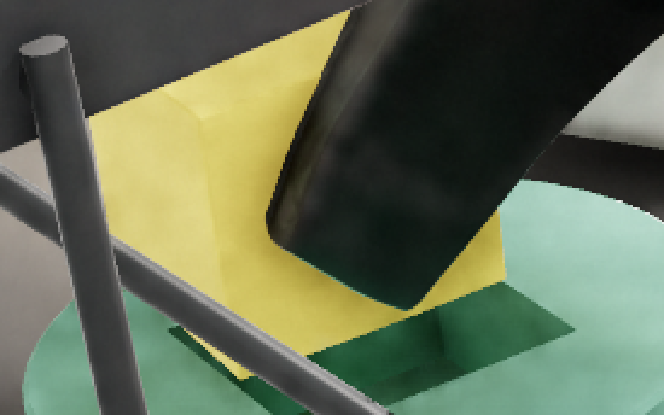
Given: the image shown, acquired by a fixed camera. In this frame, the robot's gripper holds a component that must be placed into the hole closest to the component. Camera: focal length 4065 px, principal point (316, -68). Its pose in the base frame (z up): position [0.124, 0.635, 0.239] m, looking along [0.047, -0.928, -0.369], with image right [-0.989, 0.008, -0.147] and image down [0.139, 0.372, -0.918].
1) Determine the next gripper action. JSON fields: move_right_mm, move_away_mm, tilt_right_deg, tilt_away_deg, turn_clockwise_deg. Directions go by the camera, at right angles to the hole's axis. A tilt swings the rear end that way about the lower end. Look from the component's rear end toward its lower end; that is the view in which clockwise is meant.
{"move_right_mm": 5.8, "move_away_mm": -2.1, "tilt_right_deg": 0, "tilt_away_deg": 3, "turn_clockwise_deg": -1}
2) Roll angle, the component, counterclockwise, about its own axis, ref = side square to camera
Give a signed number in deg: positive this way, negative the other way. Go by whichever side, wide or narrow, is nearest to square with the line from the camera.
+23
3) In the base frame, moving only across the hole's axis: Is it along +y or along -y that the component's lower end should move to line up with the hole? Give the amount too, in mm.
+y, 1.8 mm
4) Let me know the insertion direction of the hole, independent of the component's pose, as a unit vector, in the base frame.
[0.00, 0.00, -1.00]
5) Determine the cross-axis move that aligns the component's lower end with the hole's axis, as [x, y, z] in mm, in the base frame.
[-5.9, 1.8, 0.0]
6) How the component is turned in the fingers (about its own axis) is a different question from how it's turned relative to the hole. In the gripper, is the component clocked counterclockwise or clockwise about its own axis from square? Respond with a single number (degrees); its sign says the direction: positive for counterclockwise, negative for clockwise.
-4
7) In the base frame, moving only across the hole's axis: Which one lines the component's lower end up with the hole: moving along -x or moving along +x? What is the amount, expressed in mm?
-x, 5.9 mm
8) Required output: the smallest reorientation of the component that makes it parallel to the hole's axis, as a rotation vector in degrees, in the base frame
[3, 1, 0]
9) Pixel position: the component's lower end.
(307, 273)
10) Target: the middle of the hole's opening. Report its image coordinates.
(367, 330)
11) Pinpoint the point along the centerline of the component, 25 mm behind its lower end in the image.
(278, 83)
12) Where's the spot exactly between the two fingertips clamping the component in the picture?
(248, 196)
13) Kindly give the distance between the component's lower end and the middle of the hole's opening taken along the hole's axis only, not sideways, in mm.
7.5 mm
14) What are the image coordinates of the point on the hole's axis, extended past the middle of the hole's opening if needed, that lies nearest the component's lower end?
(358, 273)
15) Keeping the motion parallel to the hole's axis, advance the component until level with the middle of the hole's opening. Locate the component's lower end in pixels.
(317, 330)
